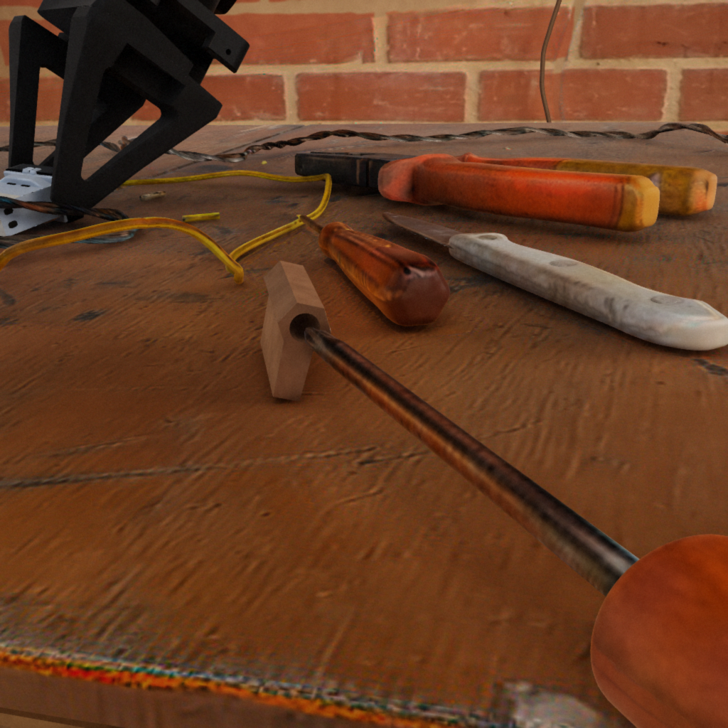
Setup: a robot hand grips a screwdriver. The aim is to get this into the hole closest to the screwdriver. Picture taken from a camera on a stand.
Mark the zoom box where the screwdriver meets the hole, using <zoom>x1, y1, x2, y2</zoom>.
<zoom>260, 280, 360, 380</zoom>
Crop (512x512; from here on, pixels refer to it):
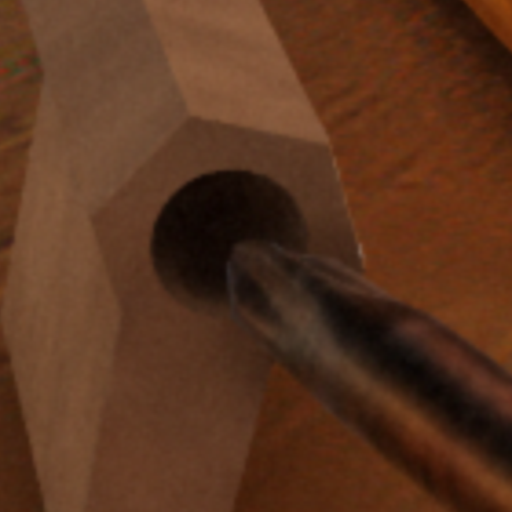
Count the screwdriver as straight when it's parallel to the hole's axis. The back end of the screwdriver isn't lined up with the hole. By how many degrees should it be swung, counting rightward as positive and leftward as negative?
-12°
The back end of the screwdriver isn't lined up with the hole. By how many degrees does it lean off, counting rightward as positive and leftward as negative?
+12°
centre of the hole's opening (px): (230, 244)
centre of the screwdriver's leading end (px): (240, 255)
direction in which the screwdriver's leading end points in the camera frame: [-0.40, -0.30, 0.87]
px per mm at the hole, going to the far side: 22.9
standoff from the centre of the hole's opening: 0.09 cm
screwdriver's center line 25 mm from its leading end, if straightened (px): (329, 474)
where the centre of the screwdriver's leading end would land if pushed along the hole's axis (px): (237, 248)
